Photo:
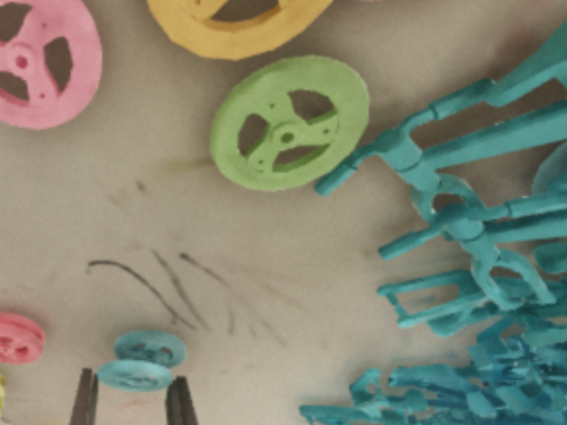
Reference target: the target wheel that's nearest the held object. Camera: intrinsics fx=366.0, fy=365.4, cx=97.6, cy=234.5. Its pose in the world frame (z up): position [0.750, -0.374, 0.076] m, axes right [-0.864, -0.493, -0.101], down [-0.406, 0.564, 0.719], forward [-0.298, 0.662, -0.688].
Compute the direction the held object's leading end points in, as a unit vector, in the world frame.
[0.06, -0.09, -0.99]

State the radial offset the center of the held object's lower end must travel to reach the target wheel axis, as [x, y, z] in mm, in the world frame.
[-4.9, -3.6, 0.0]

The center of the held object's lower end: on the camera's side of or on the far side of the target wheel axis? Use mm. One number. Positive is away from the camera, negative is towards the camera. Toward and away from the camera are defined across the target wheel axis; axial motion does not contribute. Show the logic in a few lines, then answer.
Leading end at (134, 370), target wheel at (149, 356)
Gap along the axis ≈ 6.3 mm
Pushed straight on, it lands at (134, 356)
Its miss has a component of 0.2 px away from the camera
Scale that way ≈ 1.08 px/mm
Offset = 0.2 / 1.08 = 0.2 mm
=> +0.2

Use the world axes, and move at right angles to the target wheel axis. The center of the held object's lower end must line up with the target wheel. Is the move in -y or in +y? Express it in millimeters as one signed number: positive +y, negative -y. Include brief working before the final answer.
Move right ≈ 6.1 mm, along [-0.83, -0.56, 0.00]
Move away from the camera ≈ -0.2 mm, along [-0.56, 0.83, 0.00]
y: 6.1 × -0.56 + -0.2 × 0.83 = -3.6 mm
=> -3.6

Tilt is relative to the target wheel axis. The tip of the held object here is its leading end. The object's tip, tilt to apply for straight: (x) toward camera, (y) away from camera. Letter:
y

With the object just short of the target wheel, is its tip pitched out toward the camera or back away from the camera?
Out toward the camera

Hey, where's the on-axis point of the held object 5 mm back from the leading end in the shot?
(134, 383)

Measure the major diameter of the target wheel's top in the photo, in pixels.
71 px

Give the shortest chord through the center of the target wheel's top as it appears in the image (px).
32 px

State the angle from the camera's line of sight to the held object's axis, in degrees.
73 deg

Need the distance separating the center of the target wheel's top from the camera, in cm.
16.3 cm

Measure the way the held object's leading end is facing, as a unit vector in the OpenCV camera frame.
[0.09, -0.79, 0.61]

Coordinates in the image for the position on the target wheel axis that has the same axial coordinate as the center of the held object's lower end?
(149, 371)
